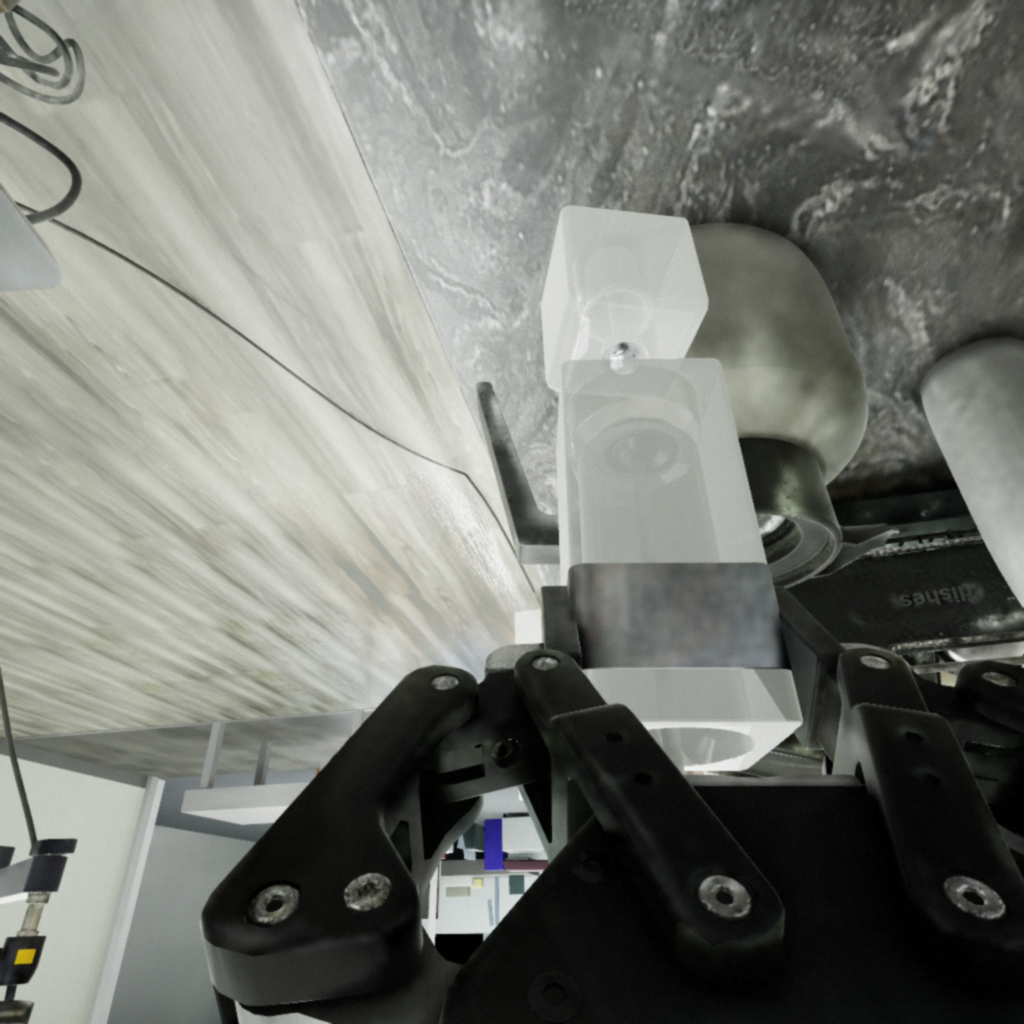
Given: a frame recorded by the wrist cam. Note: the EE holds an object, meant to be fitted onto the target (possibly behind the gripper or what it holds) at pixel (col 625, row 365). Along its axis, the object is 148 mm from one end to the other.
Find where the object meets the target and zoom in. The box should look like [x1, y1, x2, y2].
[510, 280, 740, 510]
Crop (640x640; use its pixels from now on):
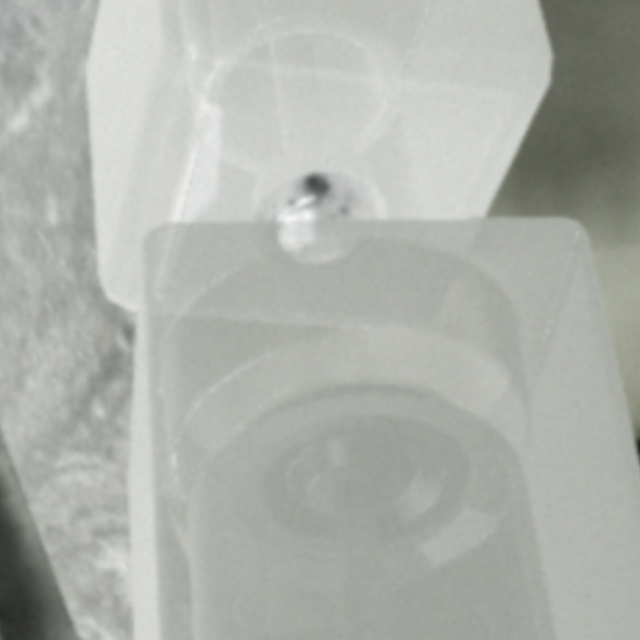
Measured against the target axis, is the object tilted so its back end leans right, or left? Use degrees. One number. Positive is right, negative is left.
-1.2
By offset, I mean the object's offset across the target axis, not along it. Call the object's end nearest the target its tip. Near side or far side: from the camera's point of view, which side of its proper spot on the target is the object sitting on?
Near side
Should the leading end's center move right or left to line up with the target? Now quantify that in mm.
right, 0.3 mm
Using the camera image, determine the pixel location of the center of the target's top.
(320, 238)
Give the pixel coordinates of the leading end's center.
(337, 366)
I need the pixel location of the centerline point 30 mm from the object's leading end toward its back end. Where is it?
(363, 579)
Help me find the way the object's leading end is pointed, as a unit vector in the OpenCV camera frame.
[0.01, -0.84, 0.55]
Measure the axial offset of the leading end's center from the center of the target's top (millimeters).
22.3 mm
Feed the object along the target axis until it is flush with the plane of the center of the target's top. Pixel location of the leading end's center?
(316, 225)
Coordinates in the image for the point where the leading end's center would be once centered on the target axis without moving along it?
(341, 378)
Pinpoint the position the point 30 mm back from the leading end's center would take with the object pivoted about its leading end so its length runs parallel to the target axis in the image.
(369, 582)
